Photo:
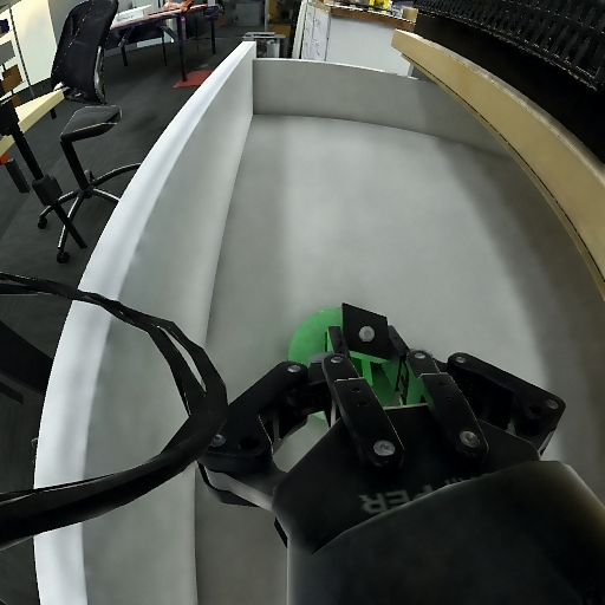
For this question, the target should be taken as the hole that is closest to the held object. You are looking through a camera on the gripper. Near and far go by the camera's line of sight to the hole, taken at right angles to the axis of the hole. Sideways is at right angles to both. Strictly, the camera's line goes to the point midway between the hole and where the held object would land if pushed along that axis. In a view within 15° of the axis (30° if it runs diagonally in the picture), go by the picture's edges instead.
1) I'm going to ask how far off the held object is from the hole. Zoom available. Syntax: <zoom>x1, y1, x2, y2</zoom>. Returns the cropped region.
<zoom>270, 280, 420, 430</zoom>
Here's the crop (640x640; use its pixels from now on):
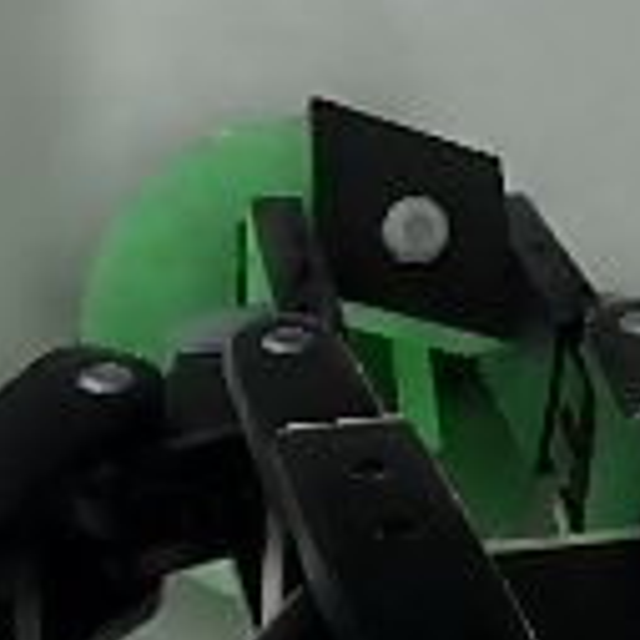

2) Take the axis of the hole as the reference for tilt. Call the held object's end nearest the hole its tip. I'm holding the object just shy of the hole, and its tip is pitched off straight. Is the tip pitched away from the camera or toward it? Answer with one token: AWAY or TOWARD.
AWAY

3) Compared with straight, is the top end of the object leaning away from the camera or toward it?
Toward
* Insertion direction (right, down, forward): [-0.08, 0.52, 0.85]
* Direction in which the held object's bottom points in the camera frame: [0.00, 0.26, 0.97]
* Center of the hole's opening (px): (336, 334)
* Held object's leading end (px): (378, 248)
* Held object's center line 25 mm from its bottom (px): (416, 218)

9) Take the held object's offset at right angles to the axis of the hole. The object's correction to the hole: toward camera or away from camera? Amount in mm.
Toward camera, 12.5 mm.

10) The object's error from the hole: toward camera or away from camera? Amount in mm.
Away from camera, 12.5 mm.
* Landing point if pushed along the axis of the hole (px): (370, 262)
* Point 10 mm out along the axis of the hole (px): (353, 307)
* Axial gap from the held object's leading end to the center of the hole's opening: 4.9 mm
